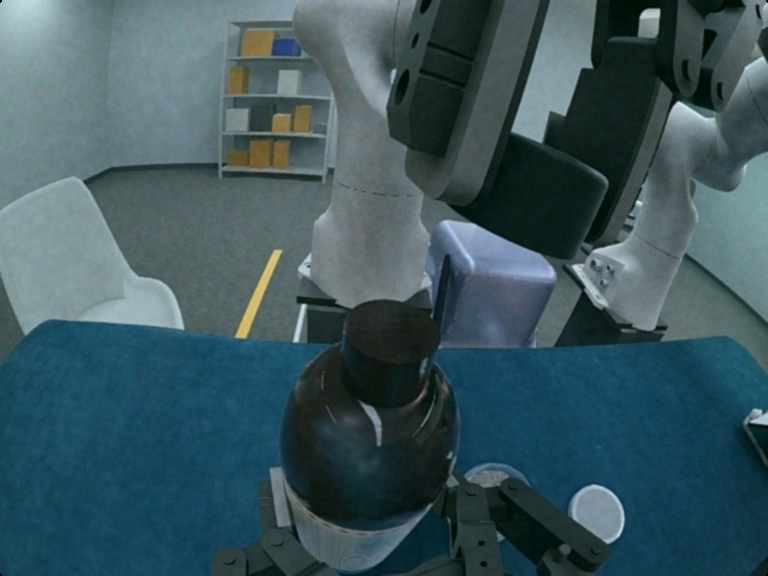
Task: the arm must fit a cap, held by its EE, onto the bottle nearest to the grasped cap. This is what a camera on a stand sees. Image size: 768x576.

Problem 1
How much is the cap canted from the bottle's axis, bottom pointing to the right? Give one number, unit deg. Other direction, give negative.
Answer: -6

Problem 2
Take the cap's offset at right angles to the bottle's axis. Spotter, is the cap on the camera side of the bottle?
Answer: Yes

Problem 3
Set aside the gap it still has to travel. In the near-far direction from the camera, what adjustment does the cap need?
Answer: Move it farther from the camera.

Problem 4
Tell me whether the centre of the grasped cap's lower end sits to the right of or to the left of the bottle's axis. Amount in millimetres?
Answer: Right, 18.4 mm

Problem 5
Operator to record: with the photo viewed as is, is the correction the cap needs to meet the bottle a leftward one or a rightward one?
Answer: Leftward

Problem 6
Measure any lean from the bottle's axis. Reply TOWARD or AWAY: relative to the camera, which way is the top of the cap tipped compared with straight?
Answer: AWAY
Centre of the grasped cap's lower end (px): [510, 223]
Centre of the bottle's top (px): [393, 327]
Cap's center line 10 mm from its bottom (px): [530, 175]
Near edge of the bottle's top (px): [378, 359]
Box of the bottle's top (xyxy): [343, 299, 441, 362]
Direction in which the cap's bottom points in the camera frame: [-0.26, 0.83, 0.50]
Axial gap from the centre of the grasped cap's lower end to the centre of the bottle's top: 32.7 mm
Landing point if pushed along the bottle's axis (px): [465, 350]
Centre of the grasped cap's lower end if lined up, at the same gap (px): [420, 197]
